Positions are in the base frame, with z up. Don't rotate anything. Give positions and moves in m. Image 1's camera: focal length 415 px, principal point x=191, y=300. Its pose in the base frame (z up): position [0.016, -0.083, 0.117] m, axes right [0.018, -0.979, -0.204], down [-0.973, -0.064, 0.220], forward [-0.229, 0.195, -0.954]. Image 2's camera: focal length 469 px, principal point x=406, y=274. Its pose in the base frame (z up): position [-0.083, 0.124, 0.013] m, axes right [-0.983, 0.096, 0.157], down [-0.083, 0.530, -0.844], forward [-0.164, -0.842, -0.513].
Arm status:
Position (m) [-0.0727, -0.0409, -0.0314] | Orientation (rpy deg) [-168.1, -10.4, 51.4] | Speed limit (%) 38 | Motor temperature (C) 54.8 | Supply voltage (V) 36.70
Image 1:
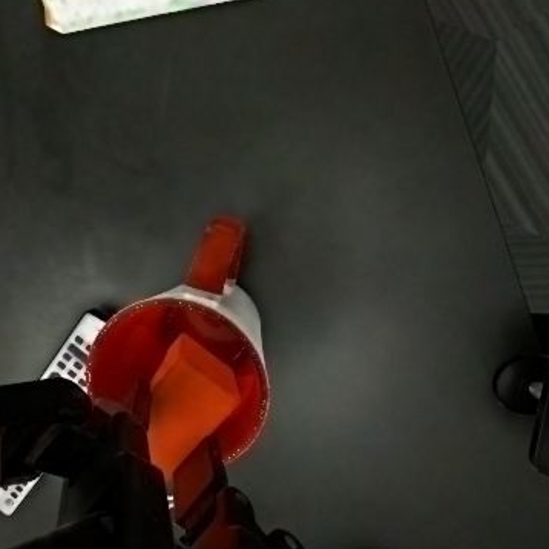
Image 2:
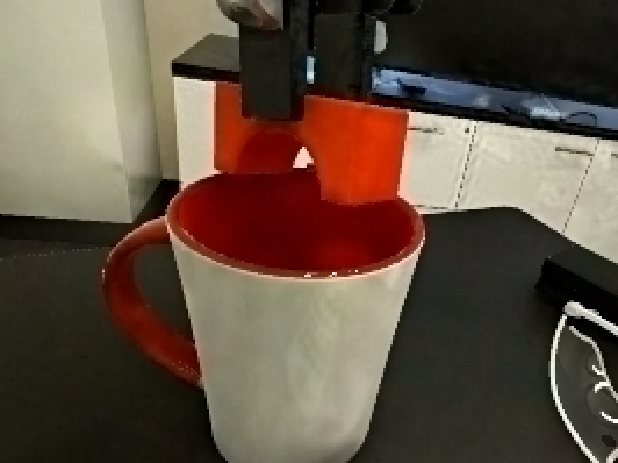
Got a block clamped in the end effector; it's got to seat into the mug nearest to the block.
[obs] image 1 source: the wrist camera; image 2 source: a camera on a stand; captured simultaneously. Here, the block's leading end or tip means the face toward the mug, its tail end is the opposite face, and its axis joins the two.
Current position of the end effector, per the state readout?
[-0.0727, -0.0409, -0.0314]
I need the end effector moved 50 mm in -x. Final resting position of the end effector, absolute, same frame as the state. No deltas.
[-0.1227, -0.0409, -0.0314]
